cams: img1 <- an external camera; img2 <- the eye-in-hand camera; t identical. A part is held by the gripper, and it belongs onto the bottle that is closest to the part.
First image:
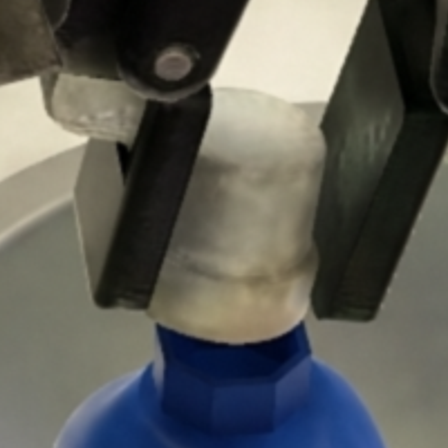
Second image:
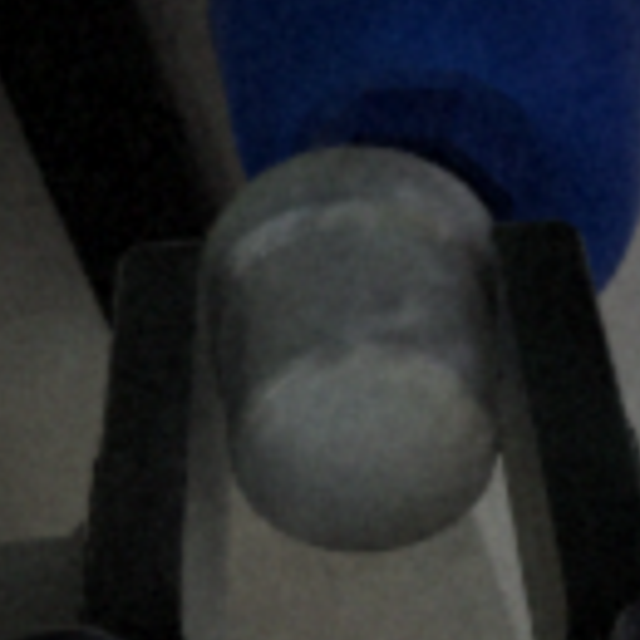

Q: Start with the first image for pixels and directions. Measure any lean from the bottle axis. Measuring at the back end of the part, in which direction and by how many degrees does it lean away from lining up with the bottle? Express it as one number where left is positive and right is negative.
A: -11°

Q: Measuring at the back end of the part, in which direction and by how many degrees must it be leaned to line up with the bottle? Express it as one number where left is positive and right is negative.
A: +11°

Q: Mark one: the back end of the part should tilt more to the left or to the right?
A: left

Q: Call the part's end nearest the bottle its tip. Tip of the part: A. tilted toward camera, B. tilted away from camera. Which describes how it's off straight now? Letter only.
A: A

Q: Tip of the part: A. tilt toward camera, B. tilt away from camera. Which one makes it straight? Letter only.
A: B

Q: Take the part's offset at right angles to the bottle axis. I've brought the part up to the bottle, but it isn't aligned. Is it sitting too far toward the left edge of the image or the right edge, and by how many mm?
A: The left edge, 3.2 mm
